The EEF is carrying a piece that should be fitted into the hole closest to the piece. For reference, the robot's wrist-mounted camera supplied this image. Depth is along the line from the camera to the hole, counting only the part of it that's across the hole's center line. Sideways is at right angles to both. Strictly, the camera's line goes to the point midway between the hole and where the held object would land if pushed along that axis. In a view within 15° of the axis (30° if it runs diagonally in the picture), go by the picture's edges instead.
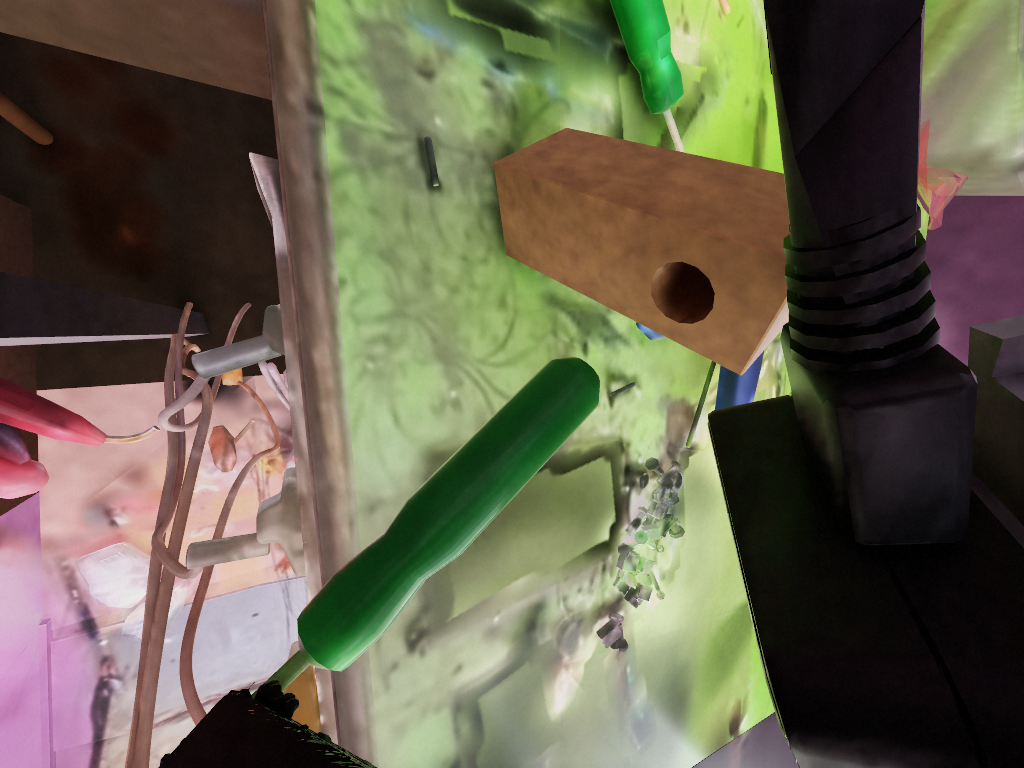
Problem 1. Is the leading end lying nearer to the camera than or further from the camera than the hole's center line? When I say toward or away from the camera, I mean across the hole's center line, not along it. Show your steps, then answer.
Leading end at (584, 371), hole at (680, 294)
Gap along the axis ≈ 33.7 mm
Pushed straight in, it lands at (660, 306)
Its miss has a component of 23.3 px further from the camera
Scale that way ≈ 2.86 px/mm
Offset = 23.3 / 2.86 = 8.1 mm
Answer: Further

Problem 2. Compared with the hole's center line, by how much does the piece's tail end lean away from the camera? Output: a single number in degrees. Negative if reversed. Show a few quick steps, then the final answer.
If it were straight, the piece would be seen about 59° from end-on
It's seen about 64° from end-on
Its tail end leans 64 - 59 = 5° further from the camera, so its leading end points nearer to the camera
Answer: 5

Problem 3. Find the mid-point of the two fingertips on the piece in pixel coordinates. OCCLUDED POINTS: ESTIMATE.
(213, 734)

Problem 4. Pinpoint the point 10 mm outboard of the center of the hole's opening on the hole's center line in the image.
(659, 312)

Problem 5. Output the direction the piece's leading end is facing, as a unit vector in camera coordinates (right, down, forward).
[0.70, -0.66, 0.28]

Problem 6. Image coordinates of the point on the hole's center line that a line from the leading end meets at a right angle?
(601, 363)

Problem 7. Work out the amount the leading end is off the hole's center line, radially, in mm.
8.2
